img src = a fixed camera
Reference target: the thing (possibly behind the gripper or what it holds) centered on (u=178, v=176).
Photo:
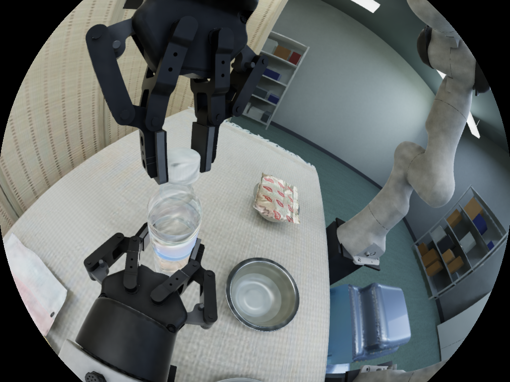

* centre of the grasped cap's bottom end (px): (180, 173)
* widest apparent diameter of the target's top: 30 px
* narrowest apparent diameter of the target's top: 20 px
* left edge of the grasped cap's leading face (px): (161, 173)
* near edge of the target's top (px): (177, 187)
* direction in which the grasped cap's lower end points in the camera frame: [-0.24, 0.79, 0.57]
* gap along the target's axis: 5.2 mm
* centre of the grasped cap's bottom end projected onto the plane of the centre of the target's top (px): (179, 178)
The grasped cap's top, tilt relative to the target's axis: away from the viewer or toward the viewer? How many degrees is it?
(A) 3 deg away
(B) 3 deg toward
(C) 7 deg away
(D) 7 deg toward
C
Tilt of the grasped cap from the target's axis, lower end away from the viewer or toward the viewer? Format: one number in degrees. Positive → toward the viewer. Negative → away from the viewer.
7
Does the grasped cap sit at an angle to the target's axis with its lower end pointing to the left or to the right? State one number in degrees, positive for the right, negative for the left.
8
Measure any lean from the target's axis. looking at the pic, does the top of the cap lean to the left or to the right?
left
